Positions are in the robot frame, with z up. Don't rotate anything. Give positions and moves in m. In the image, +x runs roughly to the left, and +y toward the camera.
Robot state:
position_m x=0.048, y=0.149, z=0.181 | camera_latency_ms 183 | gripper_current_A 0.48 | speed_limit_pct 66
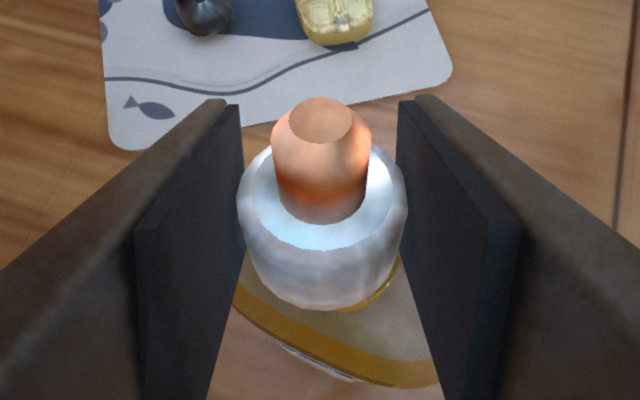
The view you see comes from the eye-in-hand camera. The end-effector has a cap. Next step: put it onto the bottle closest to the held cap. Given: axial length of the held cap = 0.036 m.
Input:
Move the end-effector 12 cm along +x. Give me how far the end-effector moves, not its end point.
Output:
x=0.120, y=0.000, z=0.000
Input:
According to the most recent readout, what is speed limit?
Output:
66%
